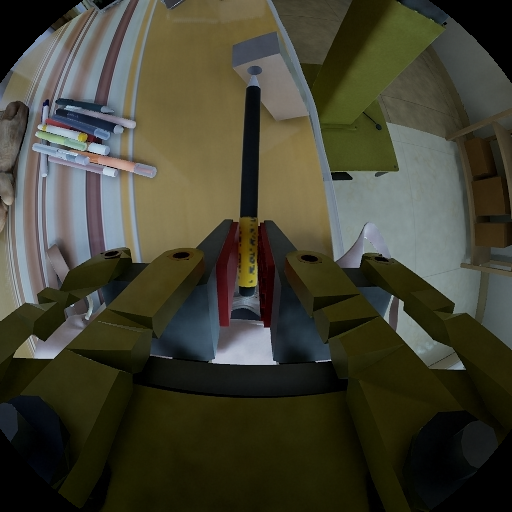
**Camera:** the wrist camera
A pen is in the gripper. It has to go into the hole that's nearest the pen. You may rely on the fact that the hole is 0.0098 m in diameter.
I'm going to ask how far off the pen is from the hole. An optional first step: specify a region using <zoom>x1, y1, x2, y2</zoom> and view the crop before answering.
<zoom>210, 30, 310, 130</zoom>
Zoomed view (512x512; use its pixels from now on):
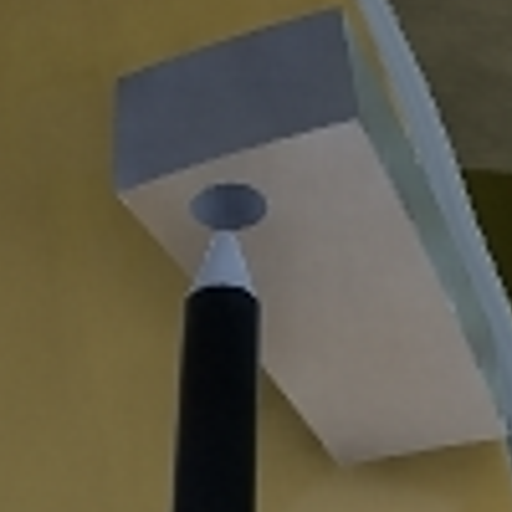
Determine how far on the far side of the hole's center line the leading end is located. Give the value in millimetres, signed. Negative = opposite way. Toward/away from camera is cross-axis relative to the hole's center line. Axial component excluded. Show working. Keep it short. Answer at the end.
Leading end at [225, 231], hole at [229, 207]
Gap along the axis ≈ 7.8 mm
Pushed straight in, it lands at [223, 192]
Its miss has a component of 15.7 px nearer to the camera
Scale that way ≈ 4.88 px/mm
Offset = 15.7 / 4.88 = 3.2 mm
Answer: -3.2
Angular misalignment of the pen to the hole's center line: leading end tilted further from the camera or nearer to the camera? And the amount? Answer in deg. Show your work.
If it were straight, the pen would be seen about 47° from end-on
It's seen about 46° from end-on
Its back end leans 47 - 46 = 1° nearer to the camera, so its leading end points further from the camera
Answer: 1° further
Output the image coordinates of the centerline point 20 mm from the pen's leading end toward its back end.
[220, 345]
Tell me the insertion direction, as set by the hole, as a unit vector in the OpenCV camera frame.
[-0.04, -0.99, -0.09]
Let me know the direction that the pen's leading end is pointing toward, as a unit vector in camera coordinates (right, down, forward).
[0.03, -1.00, -0.09]
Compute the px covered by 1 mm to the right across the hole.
7.8
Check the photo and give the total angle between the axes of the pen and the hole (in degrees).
4
